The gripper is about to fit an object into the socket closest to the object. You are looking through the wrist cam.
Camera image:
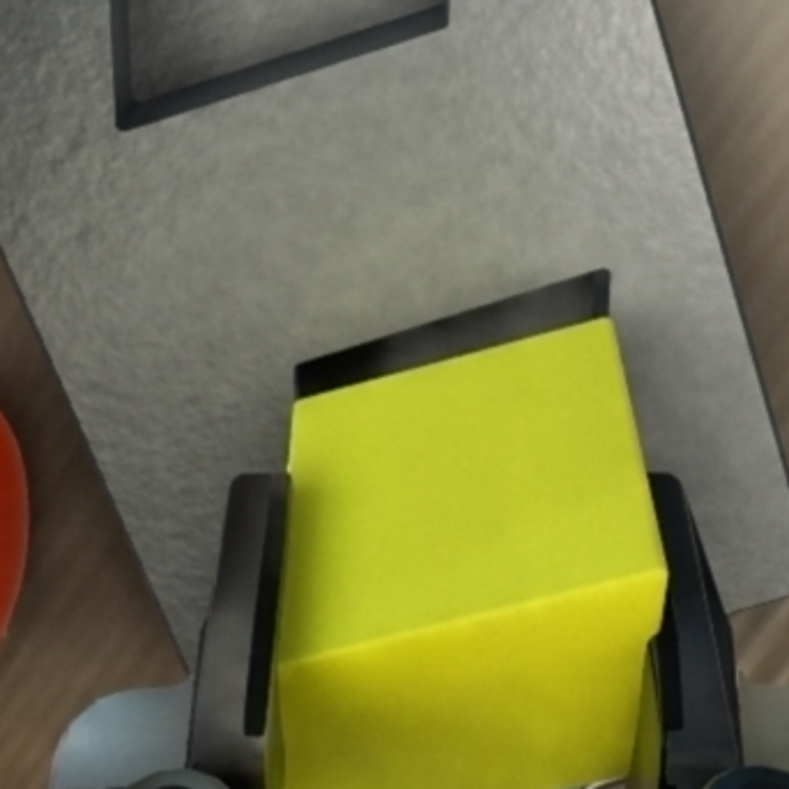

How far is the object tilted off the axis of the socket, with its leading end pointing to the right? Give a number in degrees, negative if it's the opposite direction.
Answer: 1.9

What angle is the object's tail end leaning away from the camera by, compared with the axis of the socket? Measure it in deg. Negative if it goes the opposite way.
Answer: 10.9

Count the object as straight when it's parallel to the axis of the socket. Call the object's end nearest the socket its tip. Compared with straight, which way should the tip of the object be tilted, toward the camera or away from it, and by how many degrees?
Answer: Away from the camera, 10.9°

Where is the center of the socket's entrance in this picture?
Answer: (449, 425)

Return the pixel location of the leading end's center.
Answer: (447, 449)

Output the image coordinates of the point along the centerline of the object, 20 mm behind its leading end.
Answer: (453, 570)

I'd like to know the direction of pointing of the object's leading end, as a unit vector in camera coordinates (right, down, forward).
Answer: [-0.03, -0.47, 0.88]

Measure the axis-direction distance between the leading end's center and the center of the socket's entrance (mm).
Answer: 5

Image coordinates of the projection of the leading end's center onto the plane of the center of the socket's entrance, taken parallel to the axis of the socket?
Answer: (445, 428)

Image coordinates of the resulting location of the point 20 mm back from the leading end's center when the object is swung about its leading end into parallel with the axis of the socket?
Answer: (456, 542)
